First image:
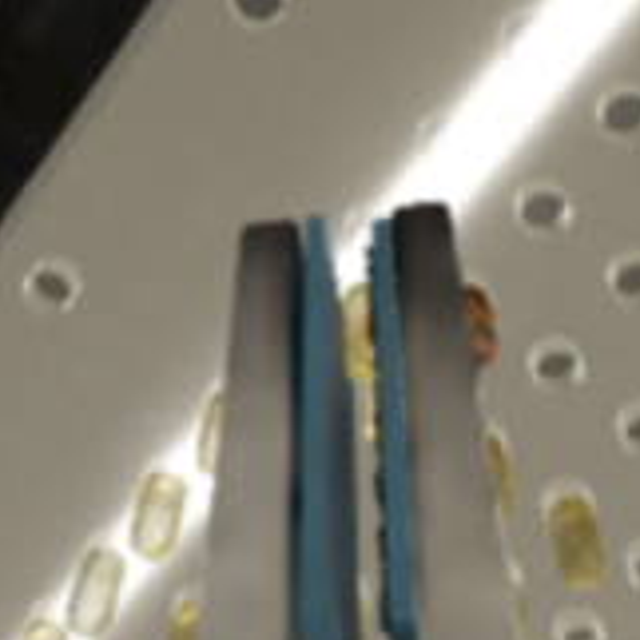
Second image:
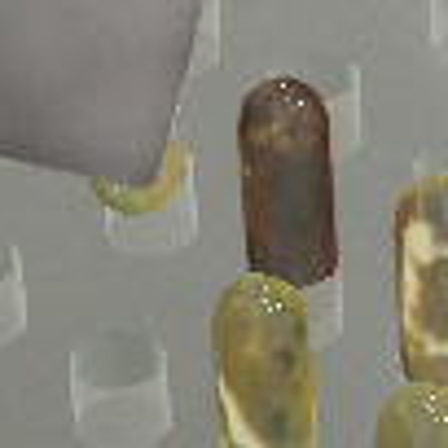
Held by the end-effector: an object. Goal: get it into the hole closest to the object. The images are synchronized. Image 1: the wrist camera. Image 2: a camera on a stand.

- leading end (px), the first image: [366, 297]
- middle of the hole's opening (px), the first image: [369, 239]
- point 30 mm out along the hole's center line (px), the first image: [367, 339]
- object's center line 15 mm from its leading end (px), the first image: [364, 348]
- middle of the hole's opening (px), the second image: [116, 359]
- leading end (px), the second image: [137, 207]
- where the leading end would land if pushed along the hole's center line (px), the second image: [151, 364]
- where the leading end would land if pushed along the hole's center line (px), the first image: [367, 257]
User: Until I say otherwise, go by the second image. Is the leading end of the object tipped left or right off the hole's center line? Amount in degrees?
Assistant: right, 1.6°
